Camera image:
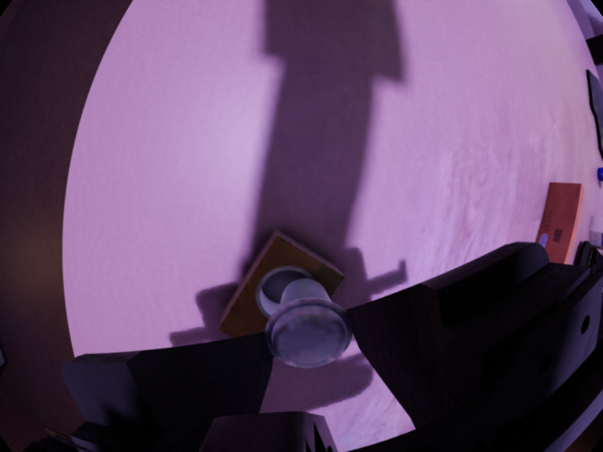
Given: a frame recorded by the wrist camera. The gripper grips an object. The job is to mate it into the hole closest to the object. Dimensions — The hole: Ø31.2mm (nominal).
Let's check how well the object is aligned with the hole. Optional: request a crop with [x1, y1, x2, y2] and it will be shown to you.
[230, 210, 380, 360]
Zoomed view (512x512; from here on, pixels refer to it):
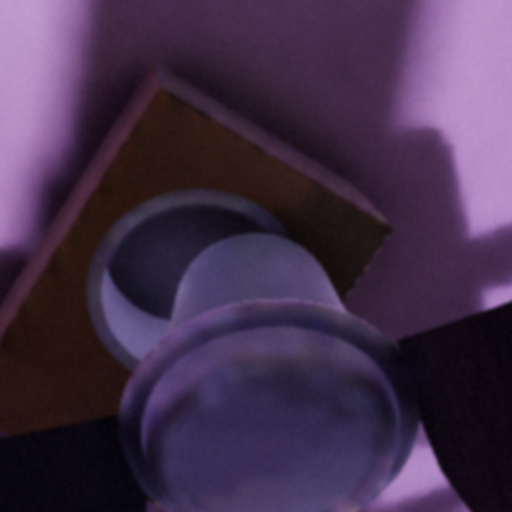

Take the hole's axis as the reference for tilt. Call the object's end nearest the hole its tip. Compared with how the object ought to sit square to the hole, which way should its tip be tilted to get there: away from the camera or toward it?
Away from the camera

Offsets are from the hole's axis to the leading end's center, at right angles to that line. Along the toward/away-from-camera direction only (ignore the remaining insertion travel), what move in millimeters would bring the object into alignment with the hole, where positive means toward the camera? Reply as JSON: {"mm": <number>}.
{"mm": 2.8}

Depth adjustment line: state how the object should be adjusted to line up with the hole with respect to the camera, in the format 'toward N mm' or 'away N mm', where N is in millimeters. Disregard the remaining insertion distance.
toward 2.8 mm

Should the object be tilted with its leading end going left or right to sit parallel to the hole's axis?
left

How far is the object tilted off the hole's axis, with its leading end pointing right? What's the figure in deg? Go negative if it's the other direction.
6

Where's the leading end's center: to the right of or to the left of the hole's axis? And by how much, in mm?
8.7 mm right

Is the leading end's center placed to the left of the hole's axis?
no
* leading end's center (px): (253, 297)
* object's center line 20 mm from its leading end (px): (261, 362)
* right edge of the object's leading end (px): (326, 279)
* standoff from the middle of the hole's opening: 1.5 mm
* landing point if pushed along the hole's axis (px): (252, 293)
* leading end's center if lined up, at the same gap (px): (197, 297)
